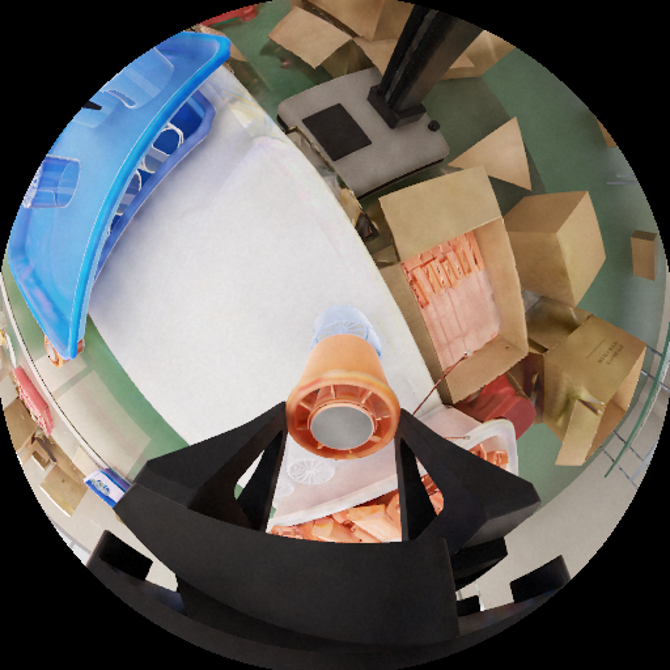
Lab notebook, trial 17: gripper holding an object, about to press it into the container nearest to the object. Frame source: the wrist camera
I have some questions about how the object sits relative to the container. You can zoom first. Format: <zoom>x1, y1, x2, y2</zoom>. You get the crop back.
<zoom>220, 290, 420, 490</zoom>
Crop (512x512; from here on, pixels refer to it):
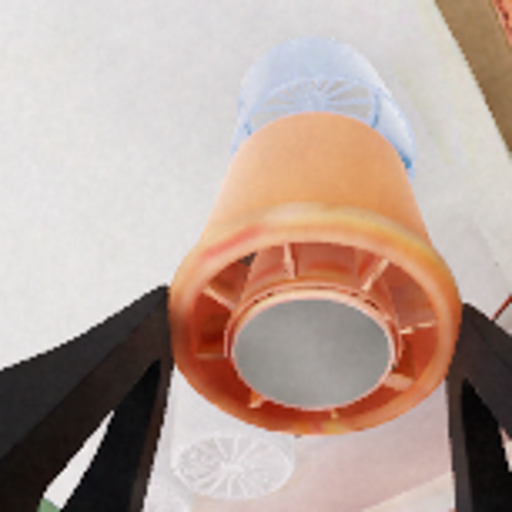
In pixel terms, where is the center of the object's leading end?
(316, 197)
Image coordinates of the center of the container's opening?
(324, 166)
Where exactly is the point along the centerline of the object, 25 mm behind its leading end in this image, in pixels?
(315, 252)
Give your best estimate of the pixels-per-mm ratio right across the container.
3.4
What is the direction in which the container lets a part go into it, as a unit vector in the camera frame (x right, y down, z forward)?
[-0.05, -0.35, 0.93]
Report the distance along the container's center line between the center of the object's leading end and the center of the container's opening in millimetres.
19.8 mm
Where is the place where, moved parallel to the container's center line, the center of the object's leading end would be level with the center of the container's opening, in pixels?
(310, 165)
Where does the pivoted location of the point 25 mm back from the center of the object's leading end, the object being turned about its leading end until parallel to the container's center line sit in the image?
(326, 249)
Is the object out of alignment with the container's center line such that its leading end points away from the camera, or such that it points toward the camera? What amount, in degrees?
0°
